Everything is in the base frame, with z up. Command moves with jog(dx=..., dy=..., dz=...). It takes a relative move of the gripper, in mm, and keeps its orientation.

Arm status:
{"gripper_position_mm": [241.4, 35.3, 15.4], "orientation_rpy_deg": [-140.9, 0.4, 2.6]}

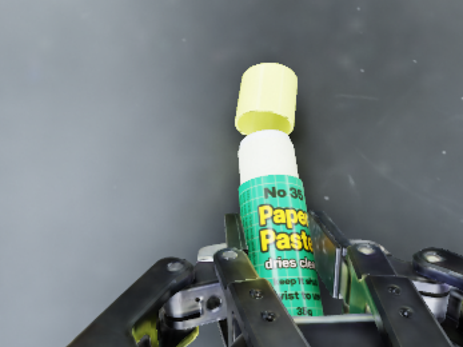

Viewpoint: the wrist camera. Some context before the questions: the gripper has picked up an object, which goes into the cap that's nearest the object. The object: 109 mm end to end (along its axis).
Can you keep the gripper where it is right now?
jog(dx=0.0, dy=0.0, dz=0.0)
